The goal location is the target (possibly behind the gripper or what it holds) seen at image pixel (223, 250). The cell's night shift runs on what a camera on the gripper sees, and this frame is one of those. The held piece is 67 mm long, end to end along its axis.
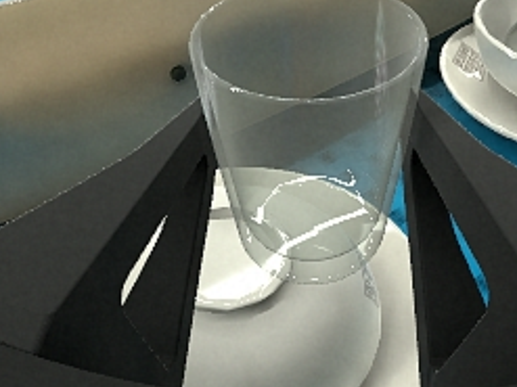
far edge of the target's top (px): (222, 199)
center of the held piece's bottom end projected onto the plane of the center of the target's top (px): (310, 270)
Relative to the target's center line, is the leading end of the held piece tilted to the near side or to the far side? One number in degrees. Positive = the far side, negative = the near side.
0
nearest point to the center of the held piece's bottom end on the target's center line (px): (214, 208)
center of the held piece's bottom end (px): (311, 229)
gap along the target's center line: 23.5 mm
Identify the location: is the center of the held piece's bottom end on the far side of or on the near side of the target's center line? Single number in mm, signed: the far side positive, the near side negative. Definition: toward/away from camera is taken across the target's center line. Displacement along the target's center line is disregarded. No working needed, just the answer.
-10.9
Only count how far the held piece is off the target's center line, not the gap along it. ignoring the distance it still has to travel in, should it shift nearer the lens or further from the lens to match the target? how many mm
further from the lens, 10.9 mm
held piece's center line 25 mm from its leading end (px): (311, 171)
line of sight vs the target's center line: 34 degrees
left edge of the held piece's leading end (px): (242, 236)
